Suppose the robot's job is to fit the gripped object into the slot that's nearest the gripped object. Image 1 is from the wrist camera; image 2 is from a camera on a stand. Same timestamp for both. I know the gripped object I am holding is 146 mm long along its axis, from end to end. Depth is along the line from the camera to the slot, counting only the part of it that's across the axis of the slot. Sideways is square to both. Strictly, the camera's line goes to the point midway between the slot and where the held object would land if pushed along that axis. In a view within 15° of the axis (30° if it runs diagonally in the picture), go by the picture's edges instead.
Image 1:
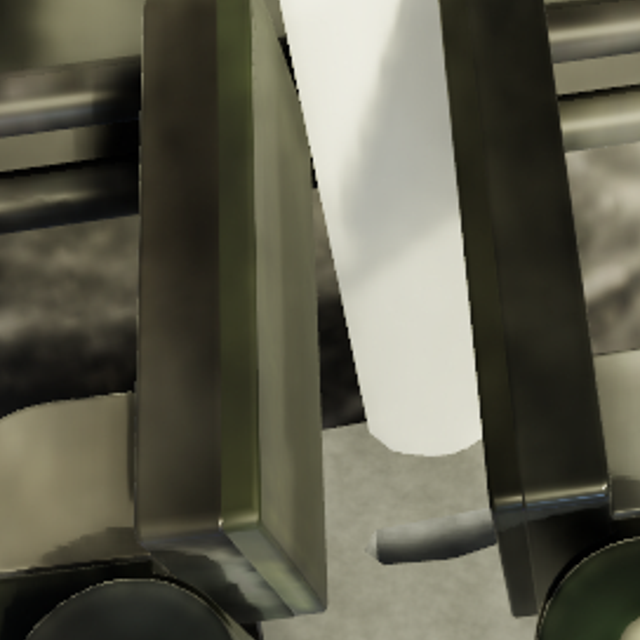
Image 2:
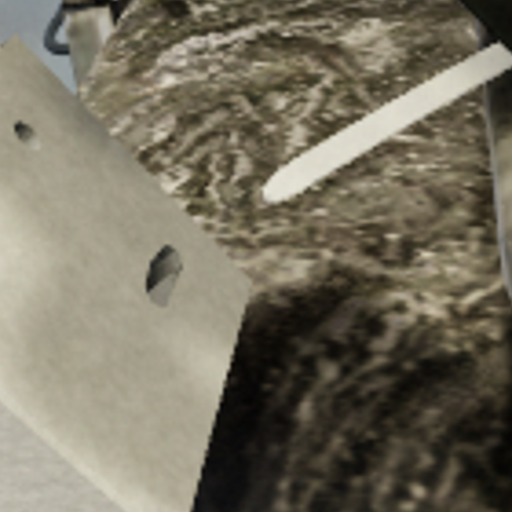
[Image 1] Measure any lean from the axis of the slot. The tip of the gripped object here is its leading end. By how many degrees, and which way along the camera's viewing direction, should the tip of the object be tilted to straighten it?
5° away from the camera

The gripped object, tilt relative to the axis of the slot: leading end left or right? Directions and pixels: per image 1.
right

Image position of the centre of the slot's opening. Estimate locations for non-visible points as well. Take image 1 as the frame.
(444, 538)

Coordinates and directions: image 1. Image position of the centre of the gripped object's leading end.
(451, 446)

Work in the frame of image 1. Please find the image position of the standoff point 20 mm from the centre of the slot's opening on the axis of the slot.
(446, 441)

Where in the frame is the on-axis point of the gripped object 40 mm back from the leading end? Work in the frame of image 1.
(375, 137)

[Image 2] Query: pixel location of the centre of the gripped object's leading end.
(265, 194)

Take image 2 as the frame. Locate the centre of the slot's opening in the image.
(163, 273)

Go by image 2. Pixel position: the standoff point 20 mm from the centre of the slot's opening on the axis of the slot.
(272, 188)

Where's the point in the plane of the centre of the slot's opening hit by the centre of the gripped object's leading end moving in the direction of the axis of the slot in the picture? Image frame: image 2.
(162, 274)

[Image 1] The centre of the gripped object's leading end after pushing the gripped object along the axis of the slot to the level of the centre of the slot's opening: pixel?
(448, 537)
